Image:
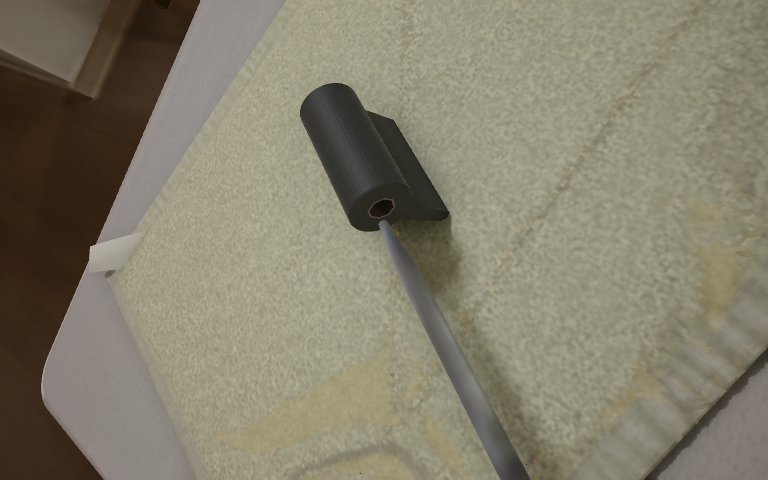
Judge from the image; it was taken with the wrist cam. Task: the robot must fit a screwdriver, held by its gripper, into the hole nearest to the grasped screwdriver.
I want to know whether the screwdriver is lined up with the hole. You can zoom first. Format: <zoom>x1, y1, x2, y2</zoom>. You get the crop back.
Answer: <zoom>310, 170, 460, 320</zoom>
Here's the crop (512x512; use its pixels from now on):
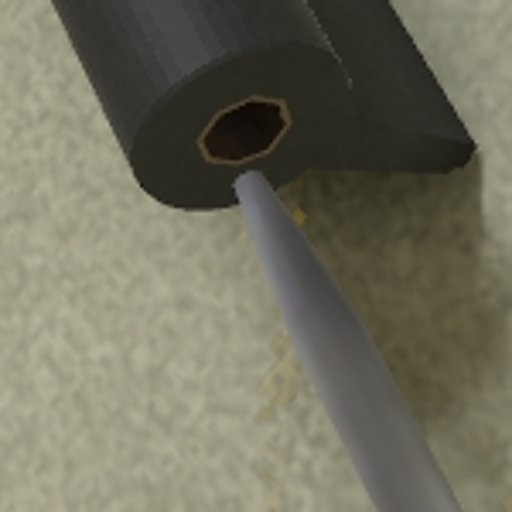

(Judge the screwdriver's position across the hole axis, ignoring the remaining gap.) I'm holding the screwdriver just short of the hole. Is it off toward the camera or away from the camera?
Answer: It's off toward the camera.
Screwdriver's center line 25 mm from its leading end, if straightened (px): [363, 405]
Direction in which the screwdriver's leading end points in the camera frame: [-0.37, -0.75, 0.55]
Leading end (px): [246, 177]
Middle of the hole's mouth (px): [244, 132]
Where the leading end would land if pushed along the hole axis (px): [215, 117]
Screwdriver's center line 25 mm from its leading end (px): [362, 407]
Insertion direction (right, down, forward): [-0.38, -0.74, 0.55]
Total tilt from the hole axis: 1°
